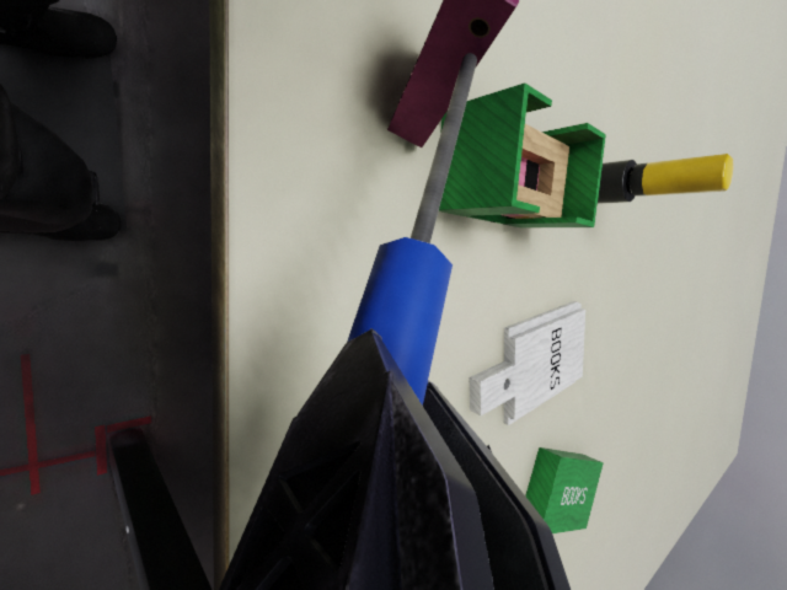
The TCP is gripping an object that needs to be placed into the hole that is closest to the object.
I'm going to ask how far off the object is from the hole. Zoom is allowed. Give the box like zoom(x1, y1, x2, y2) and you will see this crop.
zoom(370, 0, 550, 180)
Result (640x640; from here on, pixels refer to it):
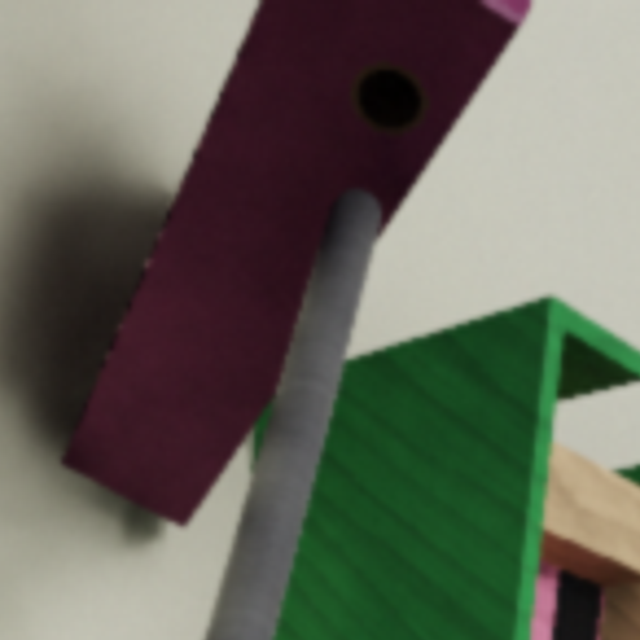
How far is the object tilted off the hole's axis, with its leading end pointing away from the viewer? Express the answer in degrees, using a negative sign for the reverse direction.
20
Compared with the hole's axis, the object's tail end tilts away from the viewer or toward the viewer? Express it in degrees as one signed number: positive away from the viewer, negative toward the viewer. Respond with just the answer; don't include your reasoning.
-20
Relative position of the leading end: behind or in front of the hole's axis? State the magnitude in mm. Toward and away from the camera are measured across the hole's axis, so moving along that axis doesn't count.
9.2 mm behind
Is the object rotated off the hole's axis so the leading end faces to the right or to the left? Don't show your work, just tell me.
left
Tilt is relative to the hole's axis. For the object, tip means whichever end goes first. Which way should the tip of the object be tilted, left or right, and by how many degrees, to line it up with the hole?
Right, 4 degrees
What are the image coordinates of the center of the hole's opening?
[388, 99]
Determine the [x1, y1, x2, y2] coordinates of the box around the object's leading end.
[333, 179, 383, 230]
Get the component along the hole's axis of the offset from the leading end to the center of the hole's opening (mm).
1.5
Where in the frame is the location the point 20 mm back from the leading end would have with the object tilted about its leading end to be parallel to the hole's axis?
[276, 403]
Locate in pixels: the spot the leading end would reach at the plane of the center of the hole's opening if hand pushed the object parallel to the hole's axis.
[364, 190]
